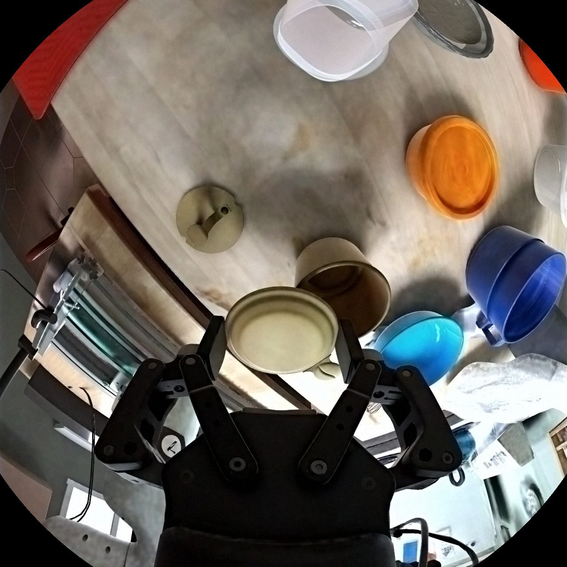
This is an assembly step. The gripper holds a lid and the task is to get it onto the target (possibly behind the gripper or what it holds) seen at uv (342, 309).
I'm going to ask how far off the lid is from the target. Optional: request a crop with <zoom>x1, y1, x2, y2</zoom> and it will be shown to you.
<zoom>170, 130, 510, 470</zoom>
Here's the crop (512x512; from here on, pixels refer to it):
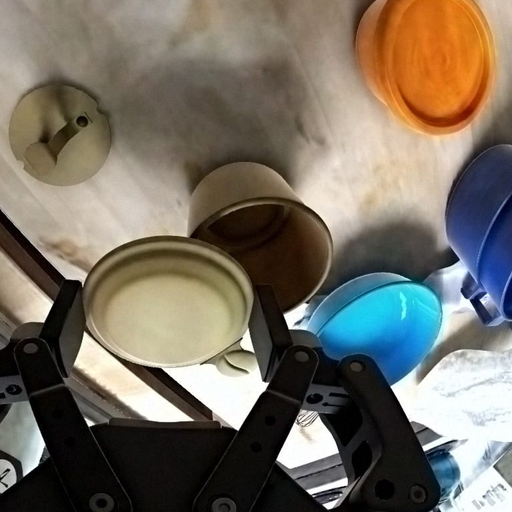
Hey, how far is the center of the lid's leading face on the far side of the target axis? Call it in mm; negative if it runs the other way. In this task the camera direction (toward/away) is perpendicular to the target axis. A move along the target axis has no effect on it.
+5.8
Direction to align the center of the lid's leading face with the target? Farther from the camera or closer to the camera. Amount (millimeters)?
closer, 5.8 mm
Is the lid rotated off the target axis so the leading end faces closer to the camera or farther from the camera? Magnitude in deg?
farther, 4°
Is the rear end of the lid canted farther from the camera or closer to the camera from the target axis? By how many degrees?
closer, 4°
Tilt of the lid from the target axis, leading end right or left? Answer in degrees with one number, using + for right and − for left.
0
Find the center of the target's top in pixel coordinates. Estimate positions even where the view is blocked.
(259, 270)
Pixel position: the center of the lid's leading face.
(167, 310)
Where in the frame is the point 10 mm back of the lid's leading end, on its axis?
(167, 326)
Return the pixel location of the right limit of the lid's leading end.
(254, 297)
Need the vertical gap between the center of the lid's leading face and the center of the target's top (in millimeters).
11.0 mm
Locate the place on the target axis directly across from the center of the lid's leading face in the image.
(264, 286)
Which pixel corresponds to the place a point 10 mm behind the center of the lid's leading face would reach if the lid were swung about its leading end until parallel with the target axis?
(167, 327)
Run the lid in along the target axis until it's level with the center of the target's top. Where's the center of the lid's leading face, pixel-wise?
(168, 292)
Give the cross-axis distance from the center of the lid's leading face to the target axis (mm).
42.2 mm
